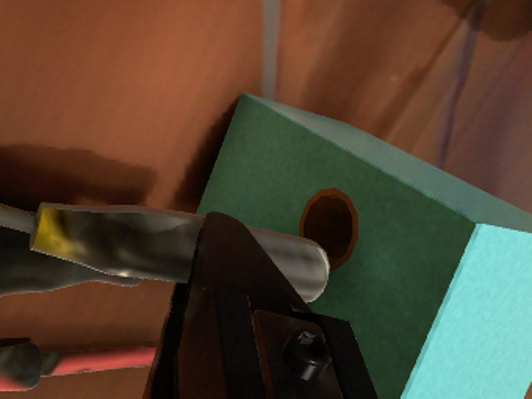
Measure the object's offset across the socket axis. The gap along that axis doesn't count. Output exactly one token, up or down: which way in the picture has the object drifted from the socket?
down
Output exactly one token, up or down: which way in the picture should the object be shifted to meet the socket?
up
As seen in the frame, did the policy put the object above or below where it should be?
Below
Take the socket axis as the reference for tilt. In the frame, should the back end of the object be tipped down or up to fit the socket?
down
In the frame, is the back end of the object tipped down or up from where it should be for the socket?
up
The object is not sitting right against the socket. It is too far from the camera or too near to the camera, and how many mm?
Too near to the camera, by 6.4 mm.
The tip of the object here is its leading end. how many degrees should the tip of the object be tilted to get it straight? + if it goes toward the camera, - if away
-12°
